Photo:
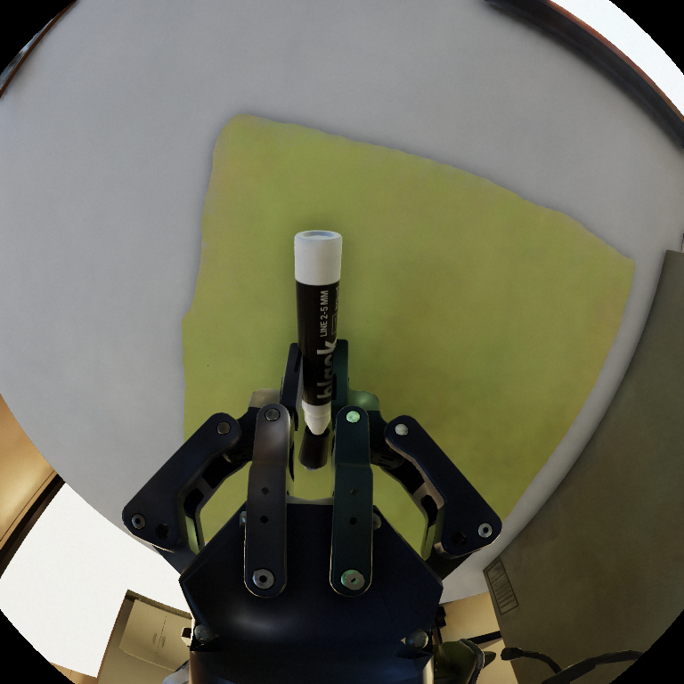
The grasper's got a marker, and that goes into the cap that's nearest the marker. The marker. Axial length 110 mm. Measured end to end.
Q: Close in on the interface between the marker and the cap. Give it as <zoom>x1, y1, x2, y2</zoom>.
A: <zoom>250, 360, 360, 470</zoom>
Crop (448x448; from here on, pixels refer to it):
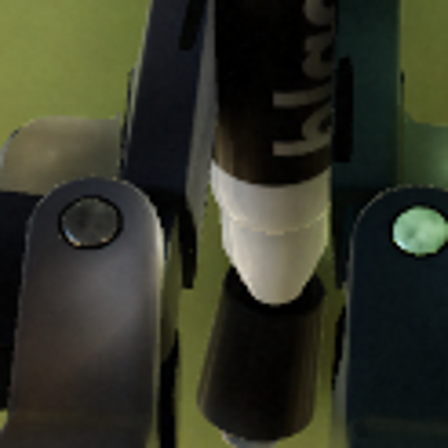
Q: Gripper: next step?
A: Swing the marker's rear end 6° right and 14° away from the camera, pivoting on its leading end. Shift the marker 3.1 mm away from the camera. Then guide it straight in.
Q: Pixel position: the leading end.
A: (275, 282)
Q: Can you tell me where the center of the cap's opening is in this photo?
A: (274, 286)
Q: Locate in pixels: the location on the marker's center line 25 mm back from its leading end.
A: (274, 159)
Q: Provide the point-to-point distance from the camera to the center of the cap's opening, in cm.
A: 18.2 cm
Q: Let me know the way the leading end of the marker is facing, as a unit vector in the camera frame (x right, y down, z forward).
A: [-0.05, 0.84, 0.54]
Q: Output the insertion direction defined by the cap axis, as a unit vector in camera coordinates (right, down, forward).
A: [-0.17, 0.93, 0.33]
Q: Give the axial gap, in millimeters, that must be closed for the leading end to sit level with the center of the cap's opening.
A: 3.0 mm
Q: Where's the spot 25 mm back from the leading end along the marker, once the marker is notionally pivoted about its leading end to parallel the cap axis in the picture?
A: (300, 135)
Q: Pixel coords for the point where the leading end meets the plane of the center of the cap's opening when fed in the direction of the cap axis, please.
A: (272, 299)
